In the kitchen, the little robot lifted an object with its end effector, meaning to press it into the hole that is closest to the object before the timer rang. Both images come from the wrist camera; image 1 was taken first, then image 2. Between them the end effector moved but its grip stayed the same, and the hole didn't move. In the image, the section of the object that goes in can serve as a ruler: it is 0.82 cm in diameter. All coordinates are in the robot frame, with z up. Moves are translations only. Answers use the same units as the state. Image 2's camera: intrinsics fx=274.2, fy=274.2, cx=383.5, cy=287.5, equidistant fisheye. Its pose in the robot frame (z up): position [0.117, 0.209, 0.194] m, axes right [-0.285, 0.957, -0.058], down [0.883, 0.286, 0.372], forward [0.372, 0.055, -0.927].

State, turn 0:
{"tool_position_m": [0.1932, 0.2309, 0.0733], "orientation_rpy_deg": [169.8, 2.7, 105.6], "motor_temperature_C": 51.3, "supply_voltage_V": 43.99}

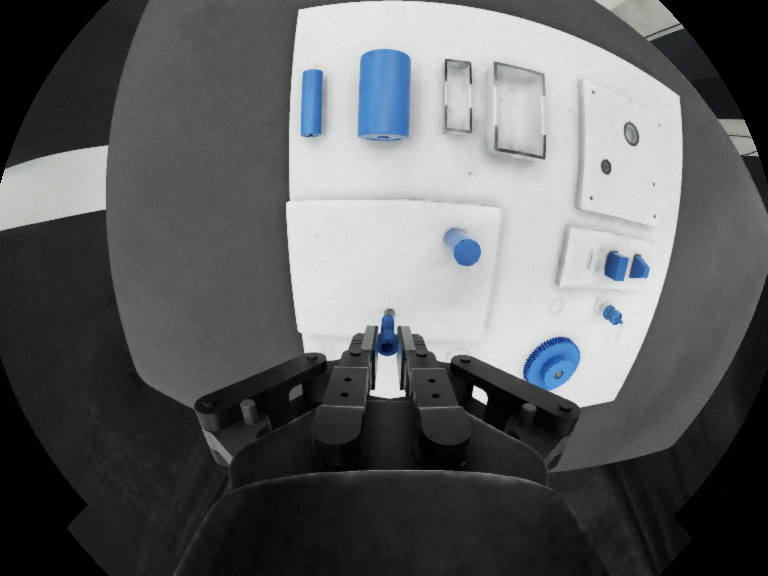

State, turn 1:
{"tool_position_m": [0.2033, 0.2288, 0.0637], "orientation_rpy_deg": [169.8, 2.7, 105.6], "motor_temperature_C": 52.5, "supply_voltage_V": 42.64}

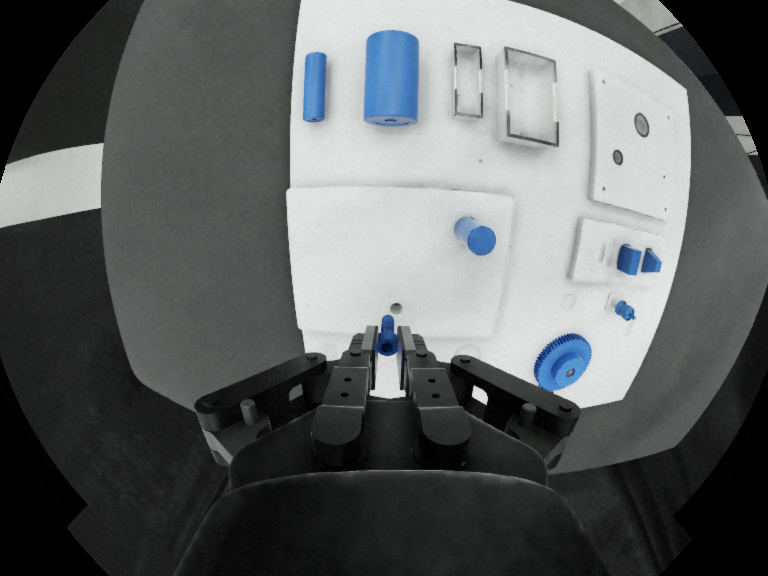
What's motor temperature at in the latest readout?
52.5 C
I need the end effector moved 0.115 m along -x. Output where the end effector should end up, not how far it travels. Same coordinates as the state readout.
[0.0883, 0.2288, 0.0637]
